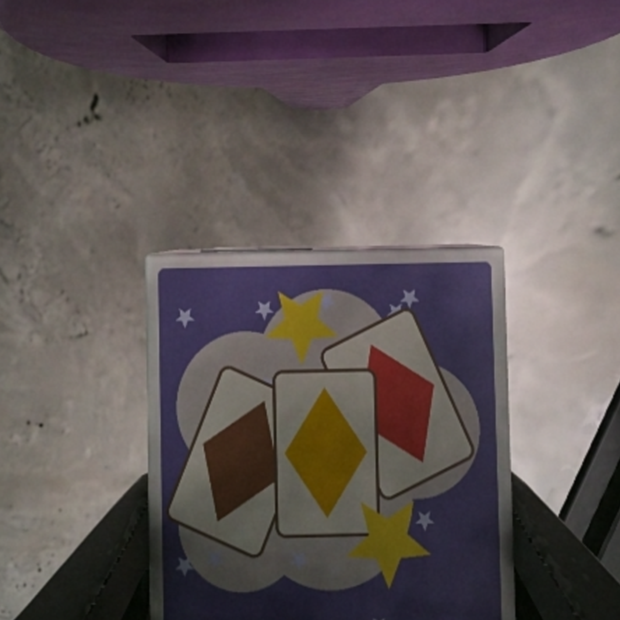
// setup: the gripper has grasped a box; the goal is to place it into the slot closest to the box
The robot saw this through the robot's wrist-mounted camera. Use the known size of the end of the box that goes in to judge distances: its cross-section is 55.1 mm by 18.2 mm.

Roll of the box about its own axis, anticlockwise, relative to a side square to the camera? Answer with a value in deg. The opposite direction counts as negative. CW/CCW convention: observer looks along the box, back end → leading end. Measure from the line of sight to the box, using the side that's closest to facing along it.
-1

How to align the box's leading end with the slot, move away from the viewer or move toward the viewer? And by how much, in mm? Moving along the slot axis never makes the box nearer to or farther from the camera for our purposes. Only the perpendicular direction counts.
0.3 mm away

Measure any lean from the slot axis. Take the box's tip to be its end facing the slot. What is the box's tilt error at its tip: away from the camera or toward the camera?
The tip is off by 7° away from the camera.

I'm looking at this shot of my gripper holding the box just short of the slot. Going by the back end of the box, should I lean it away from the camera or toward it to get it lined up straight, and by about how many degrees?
Away from the camera, 7°

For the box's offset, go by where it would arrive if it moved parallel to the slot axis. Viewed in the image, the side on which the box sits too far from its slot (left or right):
Left

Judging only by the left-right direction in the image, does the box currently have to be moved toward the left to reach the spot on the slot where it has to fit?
No

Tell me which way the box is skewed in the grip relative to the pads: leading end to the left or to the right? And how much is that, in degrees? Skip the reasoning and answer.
0°

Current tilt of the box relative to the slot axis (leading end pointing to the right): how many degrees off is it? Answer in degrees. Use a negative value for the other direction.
1

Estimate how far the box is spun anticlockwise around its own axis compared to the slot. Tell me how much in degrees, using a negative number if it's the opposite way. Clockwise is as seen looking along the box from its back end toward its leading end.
0
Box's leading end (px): (323, 246)
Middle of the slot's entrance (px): (329, 45)
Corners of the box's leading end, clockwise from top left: (143, 251), (174, 248), (471, 241), (505, 244)
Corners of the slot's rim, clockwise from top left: (128, 35), (533, 22), (486, 52), (167, 63)
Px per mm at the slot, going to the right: 6.1
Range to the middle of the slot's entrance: 9.3 cm
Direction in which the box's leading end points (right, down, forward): [-0.02, -1.00, 0.02]
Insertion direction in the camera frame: [-0.03, -0.99, -0.10]
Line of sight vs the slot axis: 78°
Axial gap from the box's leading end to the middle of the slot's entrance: 33.0 mm
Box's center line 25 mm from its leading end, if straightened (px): (328, 389)
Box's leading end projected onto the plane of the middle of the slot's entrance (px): (317, 45)
